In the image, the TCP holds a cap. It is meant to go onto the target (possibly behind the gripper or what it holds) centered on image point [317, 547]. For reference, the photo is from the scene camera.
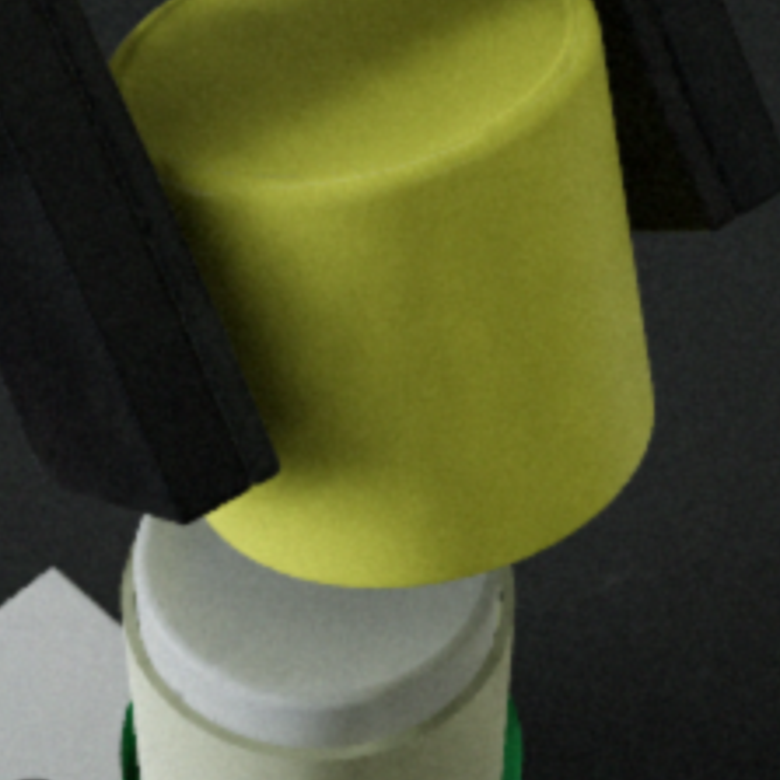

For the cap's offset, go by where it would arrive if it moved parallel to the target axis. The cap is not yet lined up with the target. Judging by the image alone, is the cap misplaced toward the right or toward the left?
Toward the right
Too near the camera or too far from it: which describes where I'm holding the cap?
Too far from it.
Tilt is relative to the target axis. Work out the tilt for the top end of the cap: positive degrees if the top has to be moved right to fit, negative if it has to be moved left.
+10°
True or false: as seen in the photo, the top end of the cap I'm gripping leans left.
True
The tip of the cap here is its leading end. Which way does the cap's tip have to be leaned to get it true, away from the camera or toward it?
Away
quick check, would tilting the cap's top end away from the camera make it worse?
yes
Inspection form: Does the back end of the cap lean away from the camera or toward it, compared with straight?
The back end leans 12° away from the camera.
